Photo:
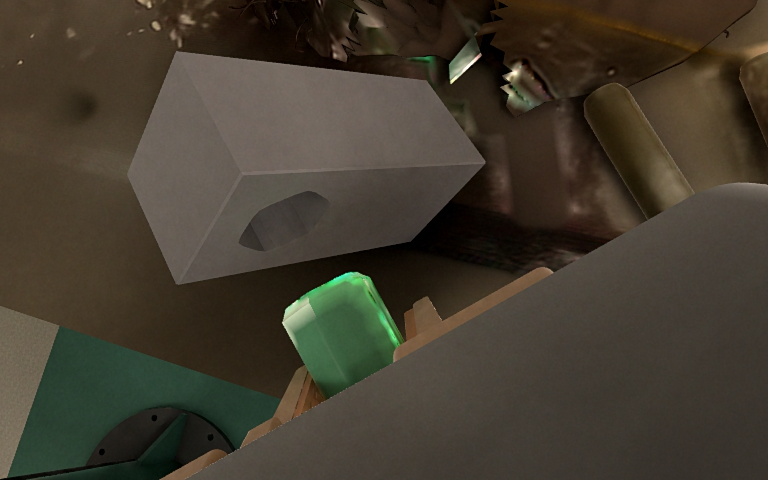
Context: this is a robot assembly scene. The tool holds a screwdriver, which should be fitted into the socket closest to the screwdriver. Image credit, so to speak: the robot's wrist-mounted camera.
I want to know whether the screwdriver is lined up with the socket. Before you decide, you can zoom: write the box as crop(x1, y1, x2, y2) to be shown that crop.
crop(160, 180, 430, 450)
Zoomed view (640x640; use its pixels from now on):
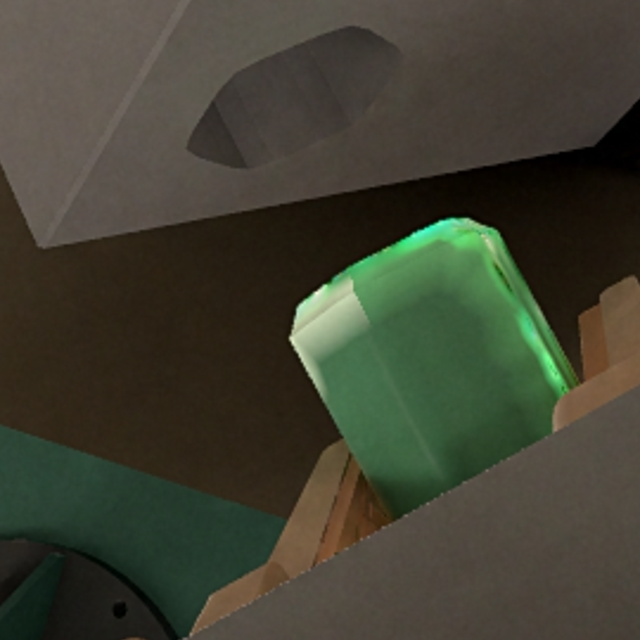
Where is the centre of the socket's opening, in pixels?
(297, 101)
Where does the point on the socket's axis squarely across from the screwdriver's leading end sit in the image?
(375, 242)
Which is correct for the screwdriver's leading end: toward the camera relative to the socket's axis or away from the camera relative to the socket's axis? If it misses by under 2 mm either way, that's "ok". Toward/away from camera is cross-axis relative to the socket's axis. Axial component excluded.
away
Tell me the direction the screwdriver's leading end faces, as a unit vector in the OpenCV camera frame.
[-0.48, -0.86, 0.15]
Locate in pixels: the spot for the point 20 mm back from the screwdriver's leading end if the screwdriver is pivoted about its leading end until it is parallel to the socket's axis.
(471, 419)
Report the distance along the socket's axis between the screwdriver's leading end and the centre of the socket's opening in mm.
18.4 mm
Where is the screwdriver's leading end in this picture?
(381, 254)
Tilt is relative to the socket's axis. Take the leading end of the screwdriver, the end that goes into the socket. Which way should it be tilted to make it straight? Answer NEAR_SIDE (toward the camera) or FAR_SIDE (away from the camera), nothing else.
FAR_SIDE
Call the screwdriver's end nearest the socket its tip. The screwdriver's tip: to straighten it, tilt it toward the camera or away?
Away, by 11°.
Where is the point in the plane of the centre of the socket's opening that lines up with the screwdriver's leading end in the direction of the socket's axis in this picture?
(305, 116)
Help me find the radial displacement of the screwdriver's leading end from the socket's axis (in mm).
4.2 mm
